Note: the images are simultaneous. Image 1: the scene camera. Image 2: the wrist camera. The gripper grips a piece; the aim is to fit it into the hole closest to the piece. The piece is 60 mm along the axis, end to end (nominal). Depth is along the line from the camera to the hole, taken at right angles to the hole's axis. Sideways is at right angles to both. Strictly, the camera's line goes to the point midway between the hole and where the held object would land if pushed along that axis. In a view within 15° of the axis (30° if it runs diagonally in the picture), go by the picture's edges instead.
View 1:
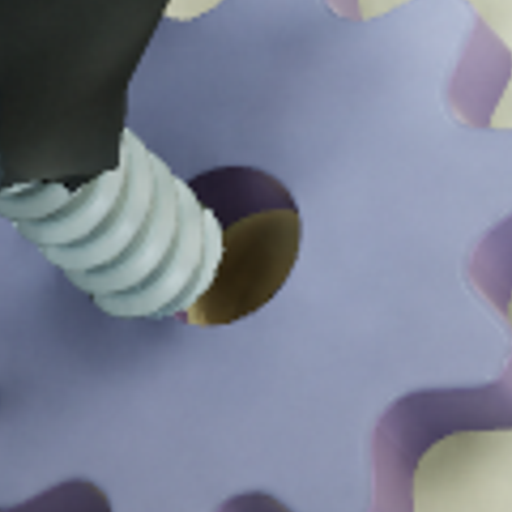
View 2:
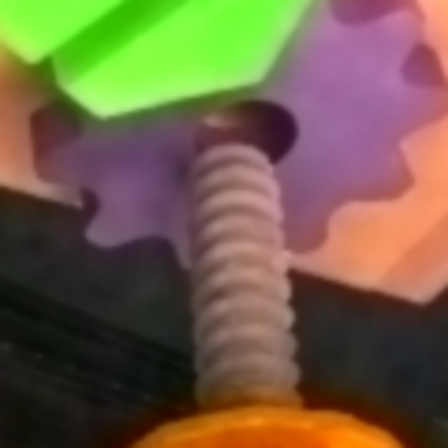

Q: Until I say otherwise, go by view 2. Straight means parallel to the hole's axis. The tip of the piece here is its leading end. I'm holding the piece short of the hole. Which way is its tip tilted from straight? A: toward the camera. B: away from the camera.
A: B
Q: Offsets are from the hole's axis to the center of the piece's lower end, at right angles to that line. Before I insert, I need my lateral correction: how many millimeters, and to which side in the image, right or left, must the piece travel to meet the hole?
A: 3.1 mm, right
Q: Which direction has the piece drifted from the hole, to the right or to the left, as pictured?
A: It has drifted to the left.
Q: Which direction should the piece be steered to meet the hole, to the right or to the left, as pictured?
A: It should be steered to the right.
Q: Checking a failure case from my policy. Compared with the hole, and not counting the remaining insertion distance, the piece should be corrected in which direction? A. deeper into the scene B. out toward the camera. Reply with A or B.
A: B
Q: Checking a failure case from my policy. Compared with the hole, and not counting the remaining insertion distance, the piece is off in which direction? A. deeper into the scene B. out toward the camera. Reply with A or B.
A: A
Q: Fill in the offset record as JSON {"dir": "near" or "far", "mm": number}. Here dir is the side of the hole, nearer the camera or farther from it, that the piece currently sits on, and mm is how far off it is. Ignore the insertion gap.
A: {"dir": "far", "mm": 2.9}
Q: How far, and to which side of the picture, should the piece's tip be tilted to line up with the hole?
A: 6° to the left
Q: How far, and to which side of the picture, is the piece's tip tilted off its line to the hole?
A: 6° to the right
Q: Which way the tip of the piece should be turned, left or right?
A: It should be turned to the left.
